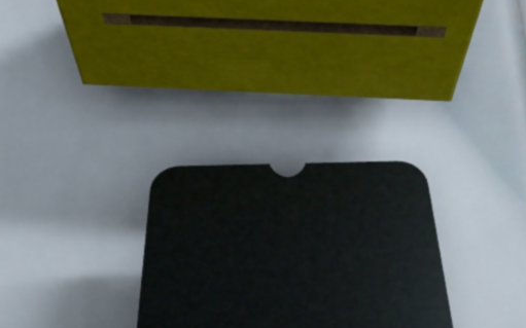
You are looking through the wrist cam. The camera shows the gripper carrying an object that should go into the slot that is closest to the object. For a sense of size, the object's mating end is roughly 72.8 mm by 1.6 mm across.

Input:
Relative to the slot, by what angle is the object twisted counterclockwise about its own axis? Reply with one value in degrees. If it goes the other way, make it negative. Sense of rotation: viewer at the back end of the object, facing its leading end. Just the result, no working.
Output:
+1

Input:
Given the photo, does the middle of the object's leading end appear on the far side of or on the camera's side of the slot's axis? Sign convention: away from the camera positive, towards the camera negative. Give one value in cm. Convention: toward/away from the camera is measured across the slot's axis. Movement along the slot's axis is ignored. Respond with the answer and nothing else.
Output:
+2.76

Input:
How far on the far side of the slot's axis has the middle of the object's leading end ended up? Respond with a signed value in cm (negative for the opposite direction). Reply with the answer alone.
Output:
+2.76

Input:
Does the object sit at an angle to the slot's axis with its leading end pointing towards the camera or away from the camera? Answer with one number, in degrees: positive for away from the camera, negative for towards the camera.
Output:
-2

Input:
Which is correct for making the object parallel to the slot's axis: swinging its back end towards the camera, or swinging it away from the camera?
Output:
Towards

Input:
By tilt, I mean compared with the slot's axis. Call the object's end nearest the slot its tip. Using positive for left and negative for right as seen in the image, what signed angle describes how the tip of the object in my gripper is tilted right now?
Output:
5°

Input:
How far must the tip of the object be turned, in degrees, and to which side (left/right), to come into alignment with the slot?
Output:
5 degrees, right

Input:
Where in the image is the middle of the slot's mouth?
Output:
x=271, y=25

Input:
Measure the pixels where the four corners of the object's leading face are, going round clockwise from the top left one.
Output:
x=162, y=166, x=413, y=160, x=412, y=163, x=163, y=169

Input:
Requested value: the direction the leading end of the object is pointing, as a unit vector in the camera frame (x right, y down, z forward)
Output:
[-0.01, -0.80, 0.60]

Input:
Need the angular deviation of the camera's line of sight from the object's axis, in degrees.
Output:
59°

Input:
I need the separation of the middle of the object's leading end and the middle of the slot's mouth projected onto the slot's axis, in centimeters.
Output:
2.48 cm

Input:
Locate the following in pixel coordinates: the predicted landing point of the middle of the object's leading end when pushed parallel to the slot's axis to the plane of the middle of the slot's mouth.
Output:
x=291, y=93

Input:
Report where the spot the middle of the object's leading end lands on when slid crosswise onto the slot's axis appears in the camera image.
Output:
x=266, y=99
